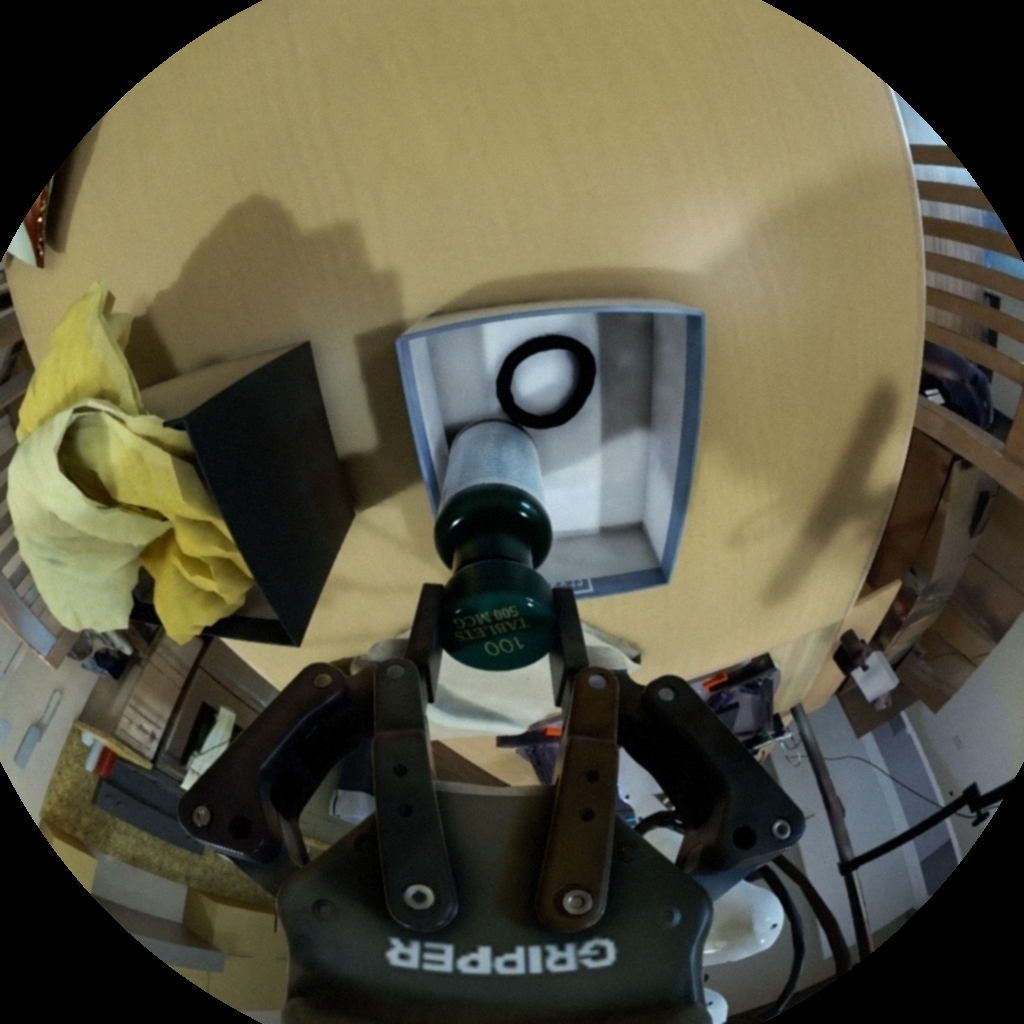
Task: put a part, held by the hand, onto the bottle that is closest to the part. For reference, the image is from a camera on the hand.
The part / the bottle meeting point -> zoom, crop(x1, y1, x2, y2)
crop(450, 520, 610, 680)
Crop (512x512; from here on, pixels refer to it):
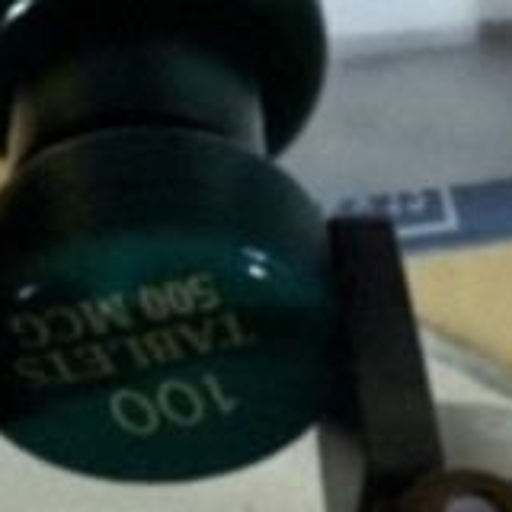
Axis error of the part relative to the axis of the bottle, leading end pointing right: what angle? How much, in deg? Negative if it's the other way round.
0
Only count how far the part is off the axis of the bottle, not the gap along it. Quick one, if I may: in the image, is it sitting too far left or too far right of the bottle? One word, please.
right
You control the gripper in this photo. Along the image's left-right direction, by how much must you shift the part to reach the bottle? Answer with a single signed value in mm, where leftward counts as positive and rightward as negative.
+1.7 mm
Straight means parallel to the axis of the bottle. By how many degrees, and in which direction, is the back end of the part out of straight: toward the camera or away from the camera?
4°, toward the camera
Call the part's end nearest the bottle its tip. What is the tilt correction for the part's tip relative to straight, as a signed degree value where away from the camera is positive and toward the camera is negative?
-4°
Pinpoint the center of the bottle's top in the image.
x=136, y=210
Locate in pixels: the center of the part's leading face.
x=151, y=260
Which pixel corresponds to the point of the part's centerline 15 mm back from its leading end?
x=151, y=362
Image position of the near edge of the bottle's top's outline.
x=136, y=110
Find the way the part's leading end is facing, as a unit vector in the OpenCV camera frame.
[-0.03, -0.53, 0.85]
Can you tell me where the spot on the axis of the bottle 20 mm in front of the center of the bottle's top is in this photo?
x=136, y=346
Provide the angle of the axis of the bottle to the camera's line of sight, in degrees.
46 degrees
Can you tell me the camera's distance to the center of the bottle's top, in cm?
14.7 cm
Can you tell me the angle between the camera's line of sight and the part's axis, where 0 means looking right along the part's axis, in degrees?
45 degrees
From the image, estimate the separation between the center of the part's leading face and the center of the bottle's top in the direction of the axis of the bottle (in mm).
8.2 mm
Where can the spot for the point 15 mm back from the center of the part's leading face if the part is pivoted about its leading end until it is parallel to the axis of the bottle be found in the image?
x=152, y=368
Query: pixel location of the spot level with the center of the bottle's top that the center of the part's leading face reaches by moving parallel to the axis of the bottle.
x=151, y=208
